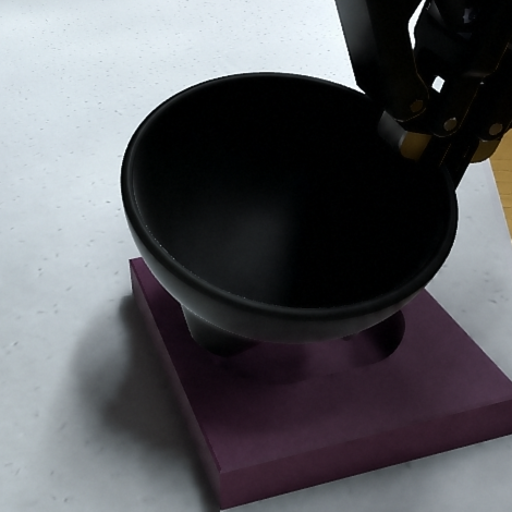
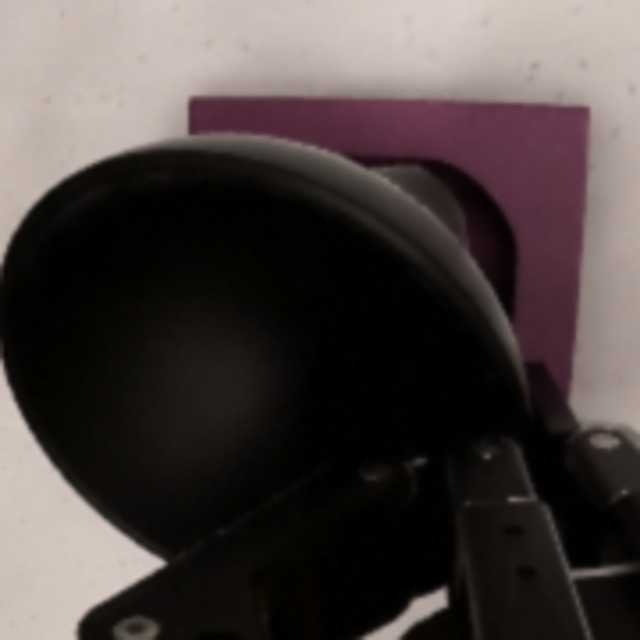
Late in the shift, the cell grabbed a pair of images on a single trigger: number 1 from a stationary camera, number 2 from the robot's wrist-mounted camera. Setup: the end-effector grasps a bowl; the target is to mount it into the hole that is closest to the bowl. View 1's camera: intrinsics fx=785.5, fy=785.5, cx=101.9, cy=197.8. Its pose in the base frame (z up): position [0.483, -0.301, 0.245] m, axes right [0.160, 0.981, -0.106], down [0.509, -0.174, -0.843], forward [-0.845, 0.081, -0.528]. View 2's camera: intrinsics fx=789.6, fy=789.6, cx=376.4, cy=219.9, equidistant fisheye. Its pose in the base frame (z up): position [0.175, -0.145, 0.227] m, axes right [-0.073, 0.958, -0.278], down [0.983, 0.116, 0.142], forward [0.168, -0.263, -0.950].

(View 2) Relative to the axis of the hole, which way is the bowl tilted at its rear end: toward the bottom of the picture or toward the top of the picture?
down
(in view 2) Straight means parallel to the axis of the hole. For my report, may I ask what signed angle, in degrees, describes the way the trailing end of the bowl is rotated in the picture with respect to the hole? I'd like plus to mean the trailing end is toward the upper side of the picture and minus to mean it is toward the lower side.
-18°
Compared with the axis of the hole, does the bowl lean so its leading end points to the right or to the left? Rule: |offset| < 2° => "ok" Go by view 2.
ok
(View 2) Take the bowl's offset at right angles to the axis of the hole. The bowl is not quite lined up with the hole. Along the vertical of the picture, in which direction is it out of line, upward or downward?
Upward
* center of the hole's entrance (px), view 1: (288, 306)
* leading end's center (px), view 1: (262, 276)
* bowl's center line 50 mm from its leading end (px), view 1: (280, 199)
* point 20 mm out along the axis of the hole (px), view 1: (289, 269)
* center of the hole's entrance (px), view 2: (365, 304)
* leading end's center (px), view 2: (323, 280)
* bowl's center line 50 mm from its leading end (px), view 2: (253, 393)
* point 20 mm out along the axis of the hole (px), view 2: (343, 322)
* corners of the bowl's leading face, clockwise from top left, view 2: (188, 139), (468, 169), (449, 408), (211, 364)
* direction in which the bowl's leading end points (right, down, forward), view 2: [0.25, -0.43, 0.87]
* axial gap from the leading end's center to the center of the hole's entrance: 12.0 mm
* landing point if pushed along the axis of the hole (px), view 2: (337, 271)
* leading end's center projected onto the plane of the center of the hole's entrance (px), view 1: (262, 298)
